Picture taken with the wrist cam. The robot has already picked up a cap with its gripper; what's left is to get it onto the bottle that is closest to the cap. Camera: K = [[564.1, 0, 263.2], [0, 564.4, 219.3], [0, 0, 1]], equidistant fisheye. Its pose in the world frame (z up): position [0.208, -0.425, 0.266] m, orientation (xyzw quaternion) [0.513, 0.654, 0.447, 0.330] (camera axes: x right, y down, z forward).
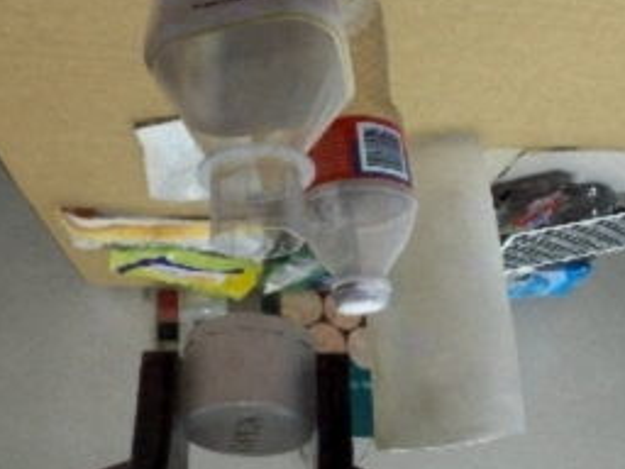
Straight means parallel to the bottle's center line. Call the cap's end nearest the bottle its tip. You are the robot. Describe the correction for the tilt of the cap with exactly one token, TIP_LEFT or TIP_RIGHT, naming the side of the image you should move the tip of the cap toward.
TIP_LEFT

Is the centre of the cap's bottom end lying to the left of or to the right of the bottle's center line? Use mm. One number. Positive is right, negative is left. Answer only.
-2

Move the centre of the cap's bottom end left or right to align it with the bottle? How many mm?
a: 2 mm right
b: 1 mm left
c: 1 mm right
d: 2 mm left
a

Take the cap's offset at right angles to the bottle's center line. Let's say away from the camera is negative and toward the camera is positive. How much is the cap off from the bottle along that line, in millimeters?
+10 mm

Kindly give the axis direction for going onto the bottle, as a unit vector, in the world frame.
[0.00, 0.00, -1.00]

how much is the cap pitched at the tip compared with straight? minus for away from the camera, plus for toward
-20.3°

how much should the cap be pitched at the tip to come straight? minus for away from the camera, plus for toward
+20.3°

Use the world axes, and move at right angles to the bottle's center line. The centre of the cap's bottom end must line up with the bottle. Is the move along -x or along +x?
+x

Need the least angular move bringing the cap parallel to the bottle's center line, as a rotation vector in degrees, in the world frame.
[-9, 19, 0]

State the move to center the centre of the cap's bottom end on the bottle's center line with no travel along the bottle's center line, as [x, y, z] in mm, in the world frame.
[9.5, 4.7, 0.0]

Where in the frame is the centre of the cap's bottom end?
(251, 349)

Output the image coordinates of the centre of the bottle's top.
(257, 243)

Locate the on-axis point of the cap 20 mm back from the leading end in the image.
(246, 430)

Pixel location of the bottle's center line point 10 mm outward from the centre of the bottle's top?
(258, 280)

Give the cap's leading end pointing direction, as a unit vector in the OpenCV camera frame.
[0.04, -0.73, 0.68]

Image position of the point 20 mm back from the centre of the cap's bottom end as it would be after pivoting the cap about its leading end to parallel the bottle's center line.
(253, 436)

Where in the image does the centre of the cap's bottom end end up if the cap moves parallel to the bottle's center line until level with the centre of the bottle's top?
(248, 229)
